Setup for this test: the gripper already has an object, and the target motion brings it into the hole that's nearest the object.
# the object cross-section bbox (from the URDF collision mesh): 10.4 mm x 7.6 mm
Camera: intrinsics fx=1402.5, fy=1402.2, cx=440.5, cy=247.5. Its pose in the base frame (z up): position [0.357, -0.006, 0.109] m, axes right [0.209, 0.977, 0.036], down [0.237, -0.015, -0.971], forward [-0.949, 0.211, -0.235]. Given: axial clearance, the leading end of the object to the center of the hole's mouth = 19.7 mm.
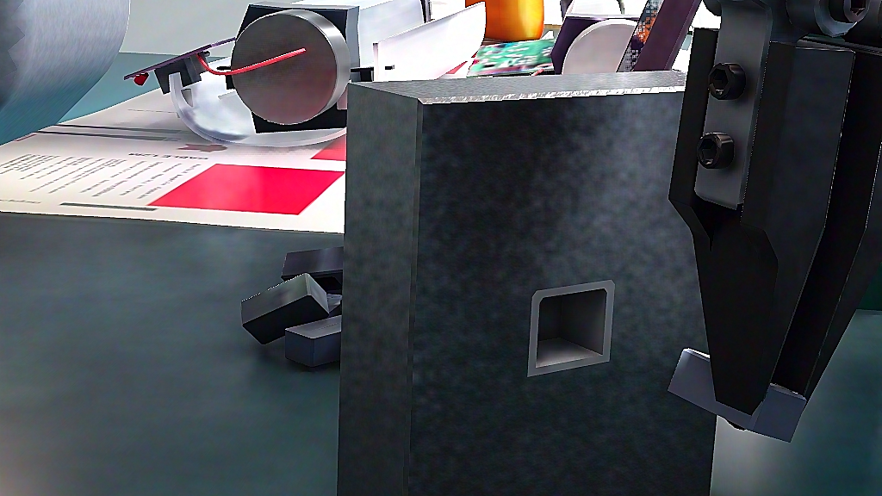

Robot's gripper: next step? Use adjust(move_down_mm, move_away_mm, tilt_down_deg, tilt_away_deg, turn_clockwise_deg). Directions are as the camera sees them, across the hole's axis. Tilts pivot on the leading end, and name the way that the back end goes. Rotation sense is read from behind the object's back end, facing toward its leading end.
adjust(0.3, -11.0, -3, 2, -21)
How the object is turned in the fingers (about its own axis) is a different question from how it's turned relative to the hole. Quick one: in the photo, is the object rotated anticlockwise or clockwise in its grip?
It's rotated clockwise in its grip.
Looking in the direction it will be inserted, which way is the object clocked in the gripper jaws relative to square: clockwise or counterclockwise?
Clockwise
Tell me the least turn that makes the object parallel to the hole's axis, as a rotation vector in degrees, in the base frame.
[1, -1, 3]
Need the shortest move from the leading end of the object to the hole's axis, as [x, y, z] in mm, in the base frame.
[4.0, -9.4, 4.3]
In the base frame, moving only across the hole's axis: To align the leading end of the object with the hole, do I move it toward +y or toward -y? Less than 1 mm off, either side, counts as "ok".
-y
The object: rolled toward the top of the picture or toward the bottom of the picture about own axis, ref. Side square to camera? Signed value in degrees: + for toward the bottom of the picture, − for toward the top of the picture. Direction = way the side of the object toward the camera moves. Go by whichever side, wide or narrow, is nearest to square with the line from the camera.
5.3
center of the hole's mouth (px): (571, 327)
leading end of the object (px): (694, 374)
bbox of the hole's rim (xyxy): [535, 287, 607, 367]
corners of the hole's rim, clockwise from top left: (539, 298), (607, 287), (602, 355), (535, 367)
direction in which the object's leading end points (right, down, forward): [-0.52, -0.24, 0.82]
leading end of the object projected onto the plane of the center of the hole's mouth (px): (614, 342)
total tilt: 3.5°
